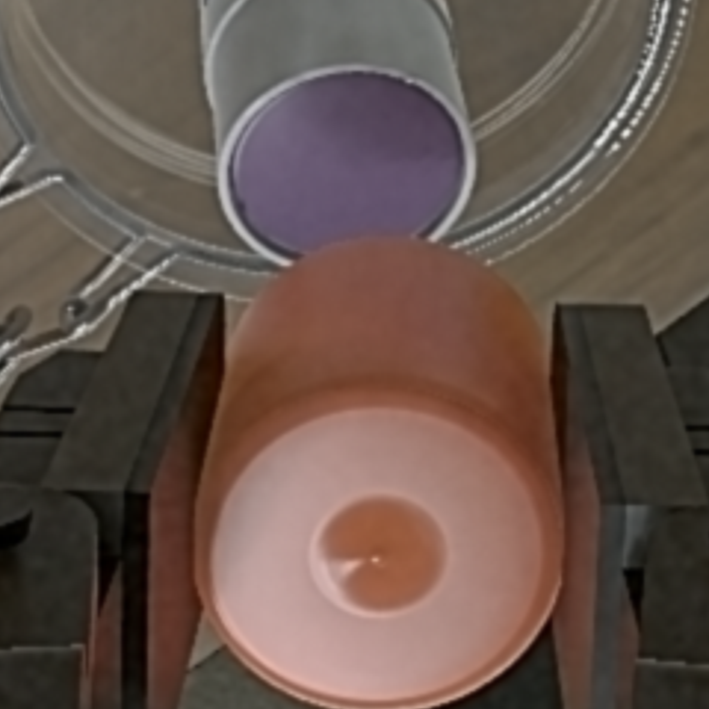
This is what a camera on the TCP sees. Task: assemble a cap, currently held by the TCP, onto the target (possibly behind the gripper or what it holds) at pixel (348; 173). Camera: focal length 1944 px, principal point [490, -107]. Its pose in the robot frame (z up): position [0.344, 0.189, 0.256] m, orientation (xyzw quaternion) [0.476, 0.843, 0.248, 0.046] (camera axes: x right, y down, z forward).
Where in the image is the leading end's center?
[388, 387]
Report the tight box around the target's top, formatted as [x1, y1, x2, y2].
[217, 63, 476, 275]
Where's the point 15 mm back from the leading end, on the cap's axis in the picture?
[382, 482]
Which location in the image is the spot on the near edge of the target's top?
[330, 64]
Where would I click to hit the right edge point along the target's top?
[476, 150]
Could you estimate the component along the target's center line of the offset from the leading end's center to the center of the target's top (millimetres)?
30
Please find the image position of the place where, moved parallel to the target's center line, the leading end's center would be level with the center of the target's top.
[353, 171]
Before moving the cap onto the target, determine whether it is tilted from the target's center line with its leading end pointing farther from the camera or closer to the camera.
Farther
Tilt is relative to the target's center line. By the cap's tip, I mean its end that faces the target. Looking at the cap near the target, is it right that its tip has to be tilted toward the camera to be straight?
Yes
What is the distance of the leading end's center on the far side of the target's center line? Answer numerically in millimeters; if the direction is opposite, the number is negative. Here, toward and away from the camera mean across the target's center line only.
0
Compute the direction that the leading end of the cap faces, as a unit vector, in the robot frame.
[0.14, 0.25, -0.96]
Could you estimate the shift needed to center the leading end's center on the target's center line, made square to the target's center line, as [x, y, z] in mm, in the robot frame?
[0.4, -0.3, 0.0]
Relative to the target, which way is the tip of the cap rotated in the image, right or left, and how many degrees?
Right, 6 degrees
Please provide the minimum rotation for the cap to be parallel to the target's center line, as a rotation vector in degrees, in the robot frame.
[-14, 8, 0]
